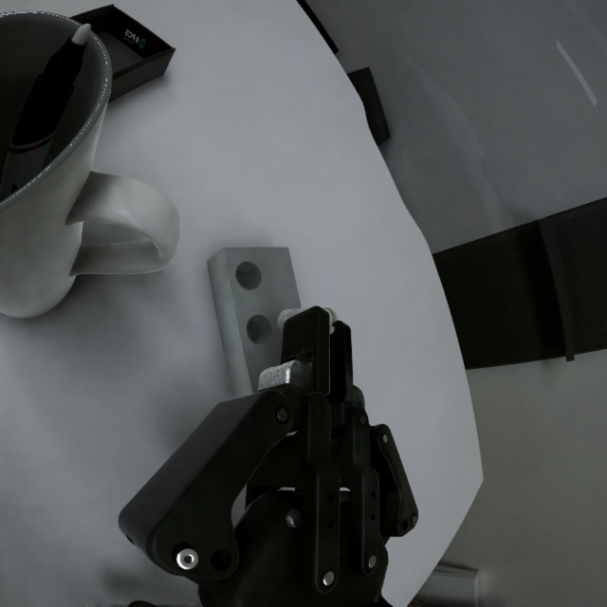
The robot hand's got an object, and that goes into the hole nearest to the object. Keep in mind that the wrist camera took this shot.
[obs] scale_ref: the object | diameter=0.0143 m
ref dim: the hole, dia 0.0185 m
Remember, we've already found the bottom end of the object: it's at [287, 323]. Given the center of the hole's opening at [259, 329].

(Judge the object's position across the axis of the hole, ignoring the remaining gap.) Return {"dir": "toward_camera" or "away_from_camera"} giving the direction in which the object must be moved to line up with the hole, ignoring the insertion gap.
{"dir": "away_from_camera"}

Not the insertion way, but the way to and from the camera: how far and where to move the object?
4.6 mm farther from the camera

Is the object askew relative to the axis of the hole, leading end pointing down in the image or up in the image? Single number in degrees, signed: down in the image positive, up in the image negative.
-5

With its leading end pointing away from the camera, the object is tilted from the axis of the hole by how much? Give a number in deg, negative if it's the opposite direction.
-3
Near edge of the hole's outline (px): [246, 332]
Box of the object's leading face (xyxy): [276, 309, 298, 337]
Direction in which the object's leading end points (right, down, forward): [-0.68, 0.11, 0.73]
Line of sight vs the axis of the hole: 31°
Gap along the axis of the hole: 35.8 mm
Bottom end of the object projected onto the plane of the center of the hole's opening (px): [253, 332]
